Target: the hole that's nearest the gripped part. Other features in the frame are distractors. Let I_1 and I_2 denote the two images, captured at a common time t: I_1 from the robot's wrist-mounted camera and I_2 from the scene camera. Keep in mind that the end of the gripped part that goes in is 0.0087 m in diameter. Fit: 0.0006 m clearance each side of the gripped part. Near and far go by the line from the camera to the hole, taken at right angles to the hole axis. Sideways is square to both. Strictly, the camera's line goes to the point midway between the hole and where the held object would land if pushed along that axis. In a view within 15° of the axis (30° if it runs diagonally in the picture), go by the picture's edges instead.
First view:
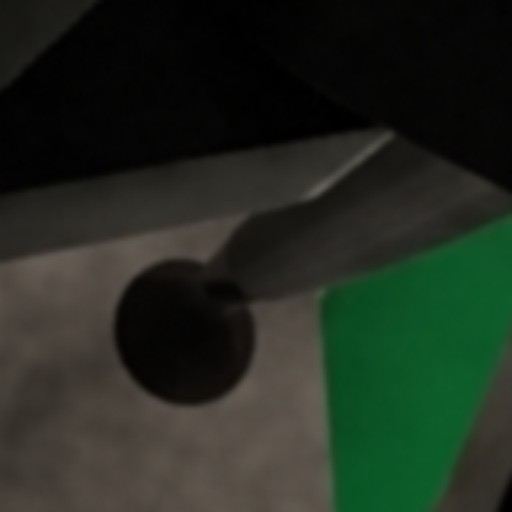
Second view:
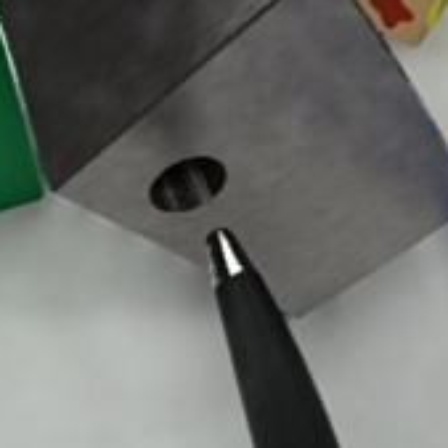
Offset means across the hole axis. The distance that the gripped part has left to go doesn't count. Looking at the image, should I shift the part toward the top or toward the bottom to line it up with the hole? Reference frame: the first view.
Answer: Shift it toward the bottom of the image.
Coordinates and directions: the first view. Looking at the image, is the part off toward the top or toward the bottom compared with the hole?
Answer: It's off toward the top of the image.
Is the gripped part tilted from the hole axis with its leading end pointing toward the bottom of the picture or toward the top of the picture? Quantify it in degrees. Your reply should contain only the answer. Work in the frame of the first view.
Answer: up, 0.7°
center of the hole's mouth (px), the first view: (185, 332)
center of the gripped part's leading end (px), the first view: (222, 282)
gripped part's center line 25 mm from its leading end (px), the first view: (394, 190)
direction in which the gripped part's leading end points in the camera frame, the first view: [-0.56, 0.28, 0.78]
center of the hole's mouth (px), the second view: (188, 185)
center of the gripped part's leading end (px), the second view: (217, 234)
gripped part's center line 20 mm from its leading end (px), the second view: (277, 391)
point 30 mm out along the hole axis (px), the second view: (277, 420)
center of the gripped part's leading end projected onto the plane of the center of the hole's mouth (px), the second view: (198, 189)
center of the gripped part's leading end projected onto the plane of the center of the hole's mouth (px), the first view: (180, 305)
